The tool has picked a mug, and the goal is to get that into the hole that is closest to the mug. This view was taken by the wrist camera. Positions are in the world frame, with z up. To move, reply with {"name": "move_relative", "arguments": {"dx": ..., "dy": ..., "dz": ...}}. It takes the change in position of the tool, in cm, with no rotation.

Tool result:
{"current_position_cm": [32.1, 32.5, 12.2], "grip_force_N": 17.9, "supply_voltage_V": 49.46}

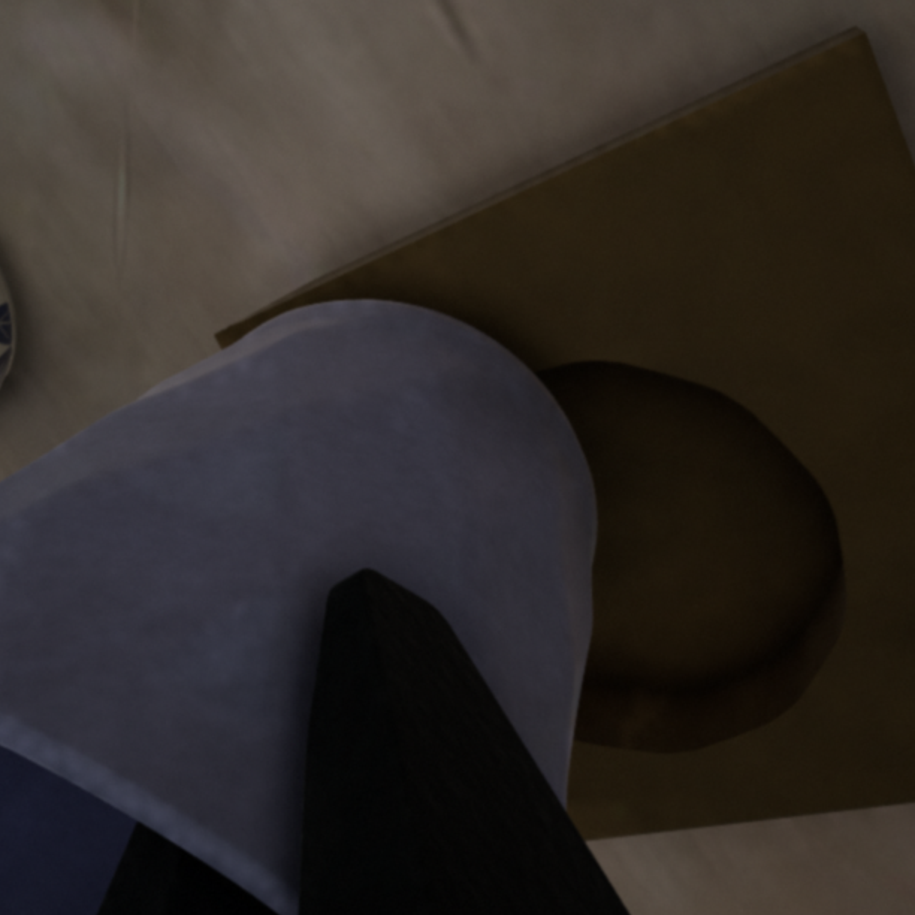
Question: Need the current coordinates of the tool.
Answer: [32.1, 32.5, 12.2]
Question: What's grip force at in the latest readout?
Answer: 17.9 N
